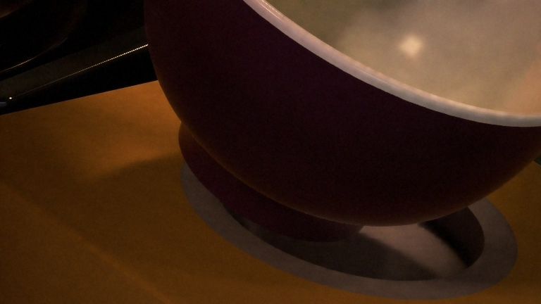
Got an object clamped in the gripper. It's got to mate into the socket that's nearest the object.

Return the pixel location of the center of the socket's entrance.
(350, 208)

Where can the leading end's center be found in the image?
(273, 172)

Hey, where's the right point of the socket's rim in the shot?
(484, 244)

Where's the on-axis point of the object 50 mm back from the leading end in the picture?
(365, 12)

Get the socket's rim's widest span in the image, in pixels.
278 px

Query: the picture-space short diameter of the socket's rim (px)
121 px

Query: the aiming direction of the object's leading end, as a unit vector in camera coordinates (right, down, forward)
[-0.45, 0.75, 0.49]

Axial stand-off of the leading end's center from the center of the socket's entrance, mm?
8.9 mm

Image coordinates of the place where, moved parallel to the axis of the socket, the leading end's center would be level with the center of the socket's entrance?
(265, 203)

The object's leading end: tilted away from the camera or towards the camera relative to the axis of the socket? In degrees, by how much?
Away, 4.7°

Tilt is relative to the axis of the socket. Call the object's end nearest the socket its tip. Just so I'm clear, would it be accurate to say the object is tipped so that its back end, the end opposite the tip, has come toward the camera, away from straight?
Yes

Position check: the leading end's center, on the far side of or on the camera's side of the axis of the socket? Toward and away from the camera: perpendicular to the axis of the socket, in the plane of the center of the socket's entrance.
Camera's side

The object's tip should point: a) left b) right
b

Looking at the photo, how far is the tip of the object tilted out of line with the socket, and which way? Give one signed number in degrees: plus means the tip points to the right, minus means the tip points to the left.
-13.1°

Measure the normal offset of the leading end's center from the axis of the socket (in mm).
22.9 mm
